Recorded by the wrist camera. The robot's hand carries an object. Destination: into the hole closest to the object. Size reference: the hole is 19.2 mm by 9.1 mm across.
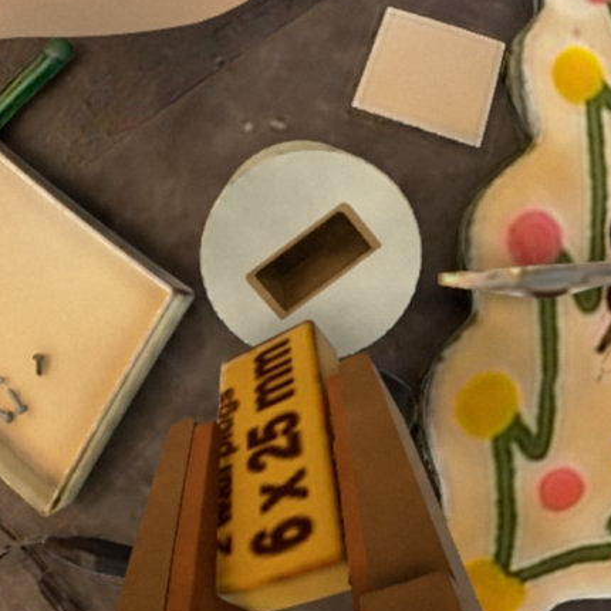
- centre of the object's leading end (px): (277, 352)
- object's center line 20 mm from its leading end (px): (281, 447)
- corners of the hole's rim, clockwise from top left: (252, 274), (341, 207), (372, 247), (285, 313)
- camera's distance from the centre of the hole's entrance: 9.2 cm
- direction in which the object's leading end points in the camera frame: [-0.10, -0.42, 0.90]
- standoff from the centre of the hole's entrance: 9.4 mm
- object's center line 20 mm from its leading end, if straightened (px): (280, 417)
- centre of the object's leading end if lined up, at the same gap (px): (317, 277)
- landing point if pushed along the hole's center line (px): (276, 330)

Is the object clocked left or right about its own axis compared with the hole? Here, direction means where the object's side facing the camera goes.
right

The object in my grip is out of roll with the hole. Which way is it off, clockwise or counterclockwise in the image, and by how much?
Clockwise, by 5°.

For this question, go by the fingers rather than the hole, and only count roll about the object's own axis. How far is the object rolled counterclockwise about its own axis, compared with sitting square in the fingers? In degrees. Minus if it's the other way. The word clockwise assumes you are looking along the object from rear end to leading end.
+6

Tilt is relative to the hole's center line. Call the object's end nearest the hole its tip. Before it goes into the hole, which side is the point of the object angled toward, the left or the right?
It's angled toward the right.

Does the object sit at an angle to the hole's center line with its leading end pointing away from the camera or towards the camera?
towards

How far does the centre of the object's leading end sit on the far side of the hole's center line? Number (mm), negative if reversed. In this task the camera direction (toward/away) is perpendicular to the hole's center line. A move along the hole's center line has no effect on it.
+11.6

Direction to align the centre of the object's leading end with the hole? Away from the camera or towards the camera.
towards

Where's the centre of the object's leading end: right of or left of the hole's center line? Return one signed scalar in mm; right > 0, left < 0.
-8.1

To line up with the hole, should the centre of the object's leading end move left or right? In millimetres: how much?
8.1 mm right

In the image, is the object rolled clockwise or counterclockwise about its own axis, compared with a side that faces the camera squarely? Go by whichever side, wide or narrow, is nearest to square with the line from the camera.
counterclockwise
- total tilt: 15°
